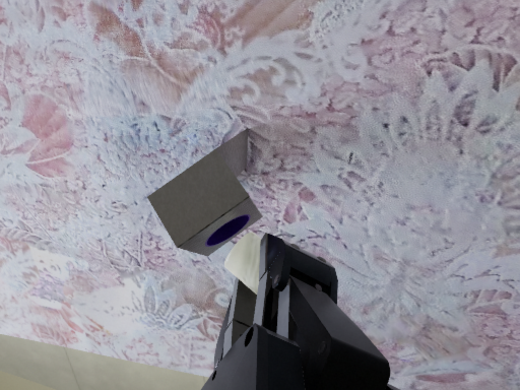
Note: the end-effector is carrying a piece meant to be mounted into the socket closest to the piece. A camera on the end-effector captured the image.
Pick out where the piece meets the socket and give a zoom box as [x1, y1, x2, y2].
[190, 180, 300, 290]
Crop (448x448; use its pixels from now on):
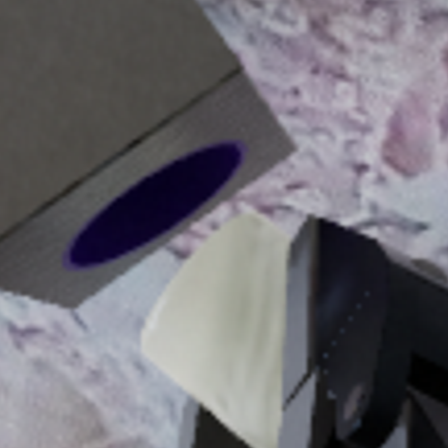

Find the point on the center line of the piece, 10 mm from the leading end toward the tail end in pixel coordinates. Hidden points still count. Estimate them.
[249, 320]

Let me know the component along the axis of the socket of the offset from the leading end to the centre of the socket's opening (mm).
11.7

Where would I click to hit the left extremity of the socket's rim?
[71, 263]

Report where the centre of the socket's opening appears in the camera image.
[156, 206]

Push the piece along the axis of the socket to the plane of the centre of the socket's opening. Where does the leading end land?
[153, 212]

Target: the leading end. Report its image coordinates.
[196, 277]

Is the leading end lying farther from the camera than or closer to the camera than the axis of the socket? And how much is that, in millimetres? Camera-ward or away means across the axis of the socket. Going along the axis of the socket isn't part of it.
1.6 mm farther

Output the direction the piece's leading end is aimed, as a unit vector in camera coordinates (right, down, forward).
[-0.77, -0.58, 0.27]

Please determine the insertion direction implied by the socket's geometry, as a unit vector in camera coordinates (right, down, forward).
[-0.56, -0.77, 0.31]

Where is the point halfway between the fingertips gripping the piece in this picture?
[327, 355]

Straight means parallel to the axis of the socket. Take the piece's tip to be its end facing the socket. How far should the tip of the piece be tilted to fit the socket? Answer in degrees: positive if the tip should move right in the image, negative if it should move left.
+16.1°

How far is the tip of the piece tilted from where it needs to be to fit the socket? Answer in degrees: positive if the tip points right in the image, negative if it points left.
-16.1°

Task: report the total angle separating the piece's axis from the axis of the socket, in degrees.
16.1
